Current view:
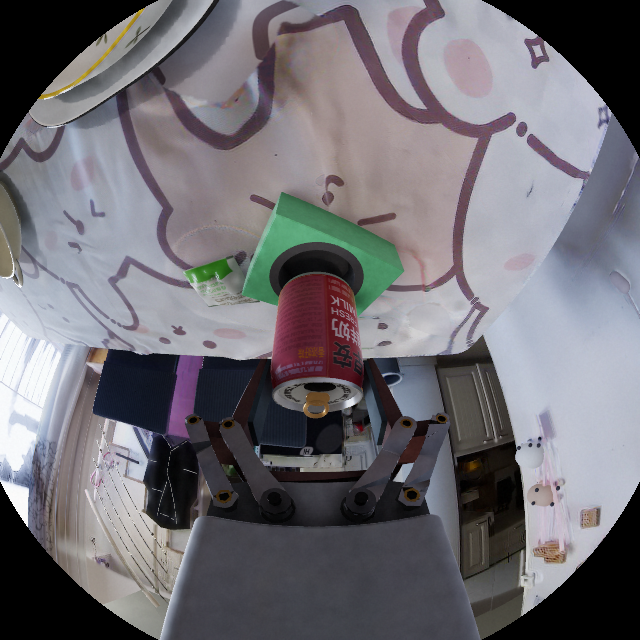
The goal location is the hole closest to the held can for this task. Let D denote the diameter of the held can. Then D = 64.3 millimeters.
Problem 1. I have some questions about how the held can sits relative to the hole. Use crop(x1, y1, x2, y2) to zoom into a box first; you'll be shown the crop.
crop(190, 180, 450, 440)
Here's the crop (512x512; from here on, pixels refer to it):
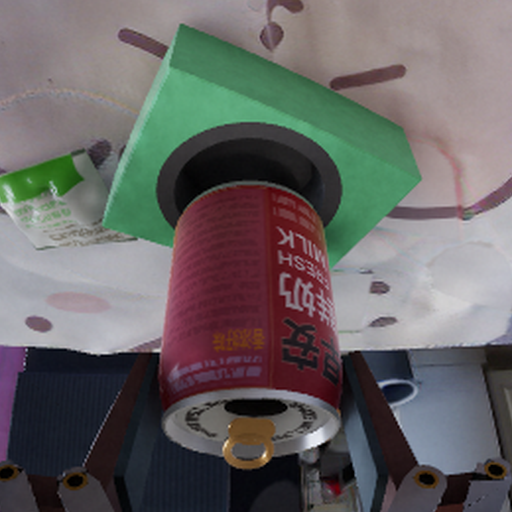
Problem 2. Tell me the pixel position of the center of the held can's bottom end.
[249, 234]
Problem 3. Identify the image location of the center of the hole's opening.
[249, 198]
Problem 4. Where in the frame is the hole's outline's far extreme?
[249, 246]
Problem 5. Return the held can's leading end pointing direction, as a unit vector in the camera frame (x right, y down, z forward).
[-0.01, -0.78, 0.62]
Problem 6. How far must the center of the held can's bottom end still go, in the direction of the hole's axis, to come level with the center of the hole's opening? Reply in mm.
12.6 mm
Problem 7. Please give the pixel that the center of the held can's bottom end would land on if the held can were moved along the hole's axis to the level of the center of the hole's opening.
[249, 214]
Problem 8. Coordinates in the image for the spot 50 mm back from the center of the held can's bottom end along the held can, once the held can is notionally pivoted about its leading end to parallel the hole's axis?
[250, 335]
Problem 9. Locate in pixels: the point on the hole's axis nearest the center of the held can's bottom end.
[249, 218]
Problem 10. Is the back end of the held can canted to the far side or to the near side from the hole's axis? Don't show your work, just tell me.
Near side
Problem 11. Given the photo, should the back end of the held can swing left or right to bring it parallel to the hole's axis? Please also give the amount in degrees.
0°
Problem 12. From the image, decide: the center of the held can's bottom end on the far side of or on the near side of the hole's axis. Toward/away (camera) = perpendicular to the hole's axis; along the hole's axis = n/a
Far side
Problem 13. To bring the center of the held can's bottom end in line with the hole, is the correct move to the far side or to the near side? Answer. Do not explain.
Near side
